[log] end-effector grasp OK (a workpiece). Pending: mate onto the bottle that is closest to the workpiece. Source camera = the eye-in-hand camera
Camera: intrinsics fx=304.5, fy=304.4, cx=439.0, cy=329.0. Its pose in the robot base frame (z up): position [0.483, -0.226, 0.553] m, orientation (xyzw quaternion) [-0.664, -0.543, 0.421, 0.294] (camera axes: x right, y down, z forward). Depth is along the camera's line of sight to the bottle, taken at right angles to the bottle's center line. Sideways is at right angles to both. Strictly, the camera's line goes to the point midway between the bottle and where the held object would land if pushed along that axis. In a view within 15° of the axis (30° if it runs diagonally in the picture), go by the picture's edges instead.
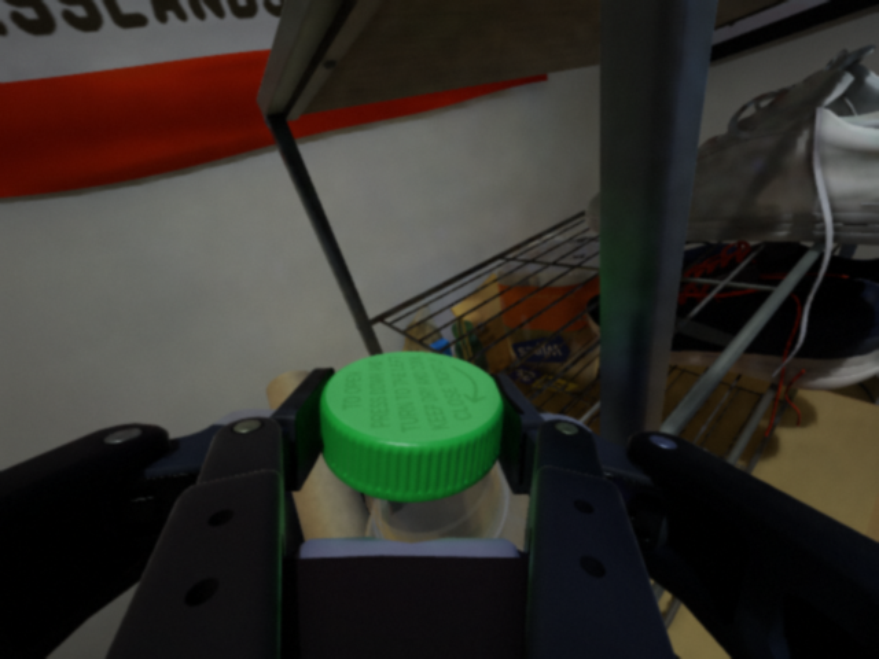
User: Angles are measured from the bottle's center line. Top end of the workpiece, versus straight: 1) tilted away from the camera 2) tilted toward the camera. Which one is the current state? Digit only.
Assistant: 1
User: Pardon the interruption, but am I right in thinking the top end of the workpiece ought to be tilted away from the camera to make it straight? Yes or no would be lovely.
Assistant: No
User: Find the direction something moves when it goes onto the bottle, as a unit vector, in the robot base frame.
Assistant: [0.00, 0.00, -1.00]
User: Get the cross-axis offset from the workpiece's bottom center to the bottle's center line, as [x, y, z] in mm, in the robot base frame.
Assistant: [-0.6, -0.2, 0.0]
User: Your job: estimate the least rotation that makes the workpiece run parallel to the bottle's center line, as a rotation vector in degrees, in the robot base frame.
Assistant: [18, 9, 0]
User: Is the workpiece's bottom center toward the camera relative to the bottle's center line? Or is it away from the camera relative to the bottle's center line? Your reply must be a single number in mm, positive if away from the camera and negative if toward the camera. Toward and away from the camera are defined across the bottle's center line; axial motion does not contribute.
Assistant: -1
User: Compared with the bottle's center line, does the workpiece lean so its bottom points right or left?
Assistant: Left
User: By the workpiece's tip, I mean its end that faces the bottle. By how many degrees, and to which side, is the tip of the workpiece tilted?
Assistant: 20.0° to the left
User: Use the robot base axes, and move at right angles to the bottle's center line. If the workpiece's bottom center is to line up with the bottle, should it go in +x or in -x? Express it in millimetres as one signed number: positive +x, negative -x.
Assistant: -1
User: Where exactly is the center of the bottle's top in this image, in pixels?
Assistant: (428, 465)
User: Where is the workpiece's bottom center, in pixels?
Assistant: (413, 428)
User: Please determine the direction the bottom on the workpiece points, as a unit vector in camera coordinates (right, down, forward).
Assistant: [-0.07, 0.94, 0.33]
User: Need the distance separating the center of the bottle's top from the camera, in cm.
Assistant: 12.6 cm
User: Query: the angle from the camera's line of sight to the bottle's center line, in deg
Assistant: 39.8°
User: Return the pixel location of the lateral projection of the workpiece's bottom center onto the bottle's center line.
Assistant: (412, 427)
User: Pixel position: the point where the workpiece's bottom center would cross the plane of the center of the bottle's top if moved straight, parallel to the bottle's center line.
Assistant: (428, 466)
